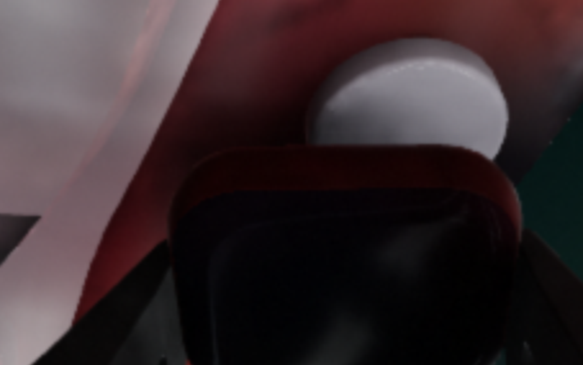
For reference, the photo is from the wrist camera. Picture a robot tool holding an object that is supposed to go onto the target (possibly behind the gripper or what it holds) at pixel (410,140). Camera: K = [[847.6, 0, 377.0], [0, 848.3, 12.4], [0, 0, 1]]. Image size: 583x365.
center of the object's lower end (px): [345, 240]
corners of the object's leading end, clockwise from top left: [185, 138], [503, 135], [479, 326], [208, 330]
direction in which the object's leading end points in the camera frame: [-0.04, -0.52, 0.86]
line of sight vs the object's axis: 46°
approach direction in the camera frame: [-0.18, -0.58, 0.79]
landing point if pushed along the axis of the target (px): [333, 174]
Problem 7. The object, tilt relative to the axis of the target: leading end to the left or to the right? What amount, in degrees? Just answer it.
right, 7°
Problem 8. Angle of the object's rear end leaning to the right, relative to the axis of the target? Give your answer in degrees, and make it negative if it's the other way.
-7
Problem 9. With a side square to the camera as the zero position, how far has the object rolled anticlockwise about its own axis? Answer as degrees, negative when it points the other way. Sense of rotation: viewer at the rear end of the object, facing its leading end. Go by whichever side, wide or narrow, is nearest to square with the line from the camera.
0
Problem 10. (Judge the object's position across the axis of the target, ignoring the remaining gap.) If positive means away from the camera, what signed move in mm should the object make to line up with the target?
-3 mm
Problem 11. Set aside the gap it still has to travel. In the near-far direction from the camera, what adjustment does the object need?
Move it nearer the camera.
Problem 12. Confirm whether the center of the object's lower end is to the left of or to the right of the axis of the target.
left
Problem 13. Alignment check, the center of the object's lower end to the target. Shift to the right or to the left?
right
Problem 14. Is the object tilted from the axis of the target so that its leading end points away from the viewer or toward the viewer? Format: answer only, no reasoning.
away
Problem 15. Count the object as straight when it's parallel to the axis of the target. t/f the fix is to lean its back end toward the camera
false
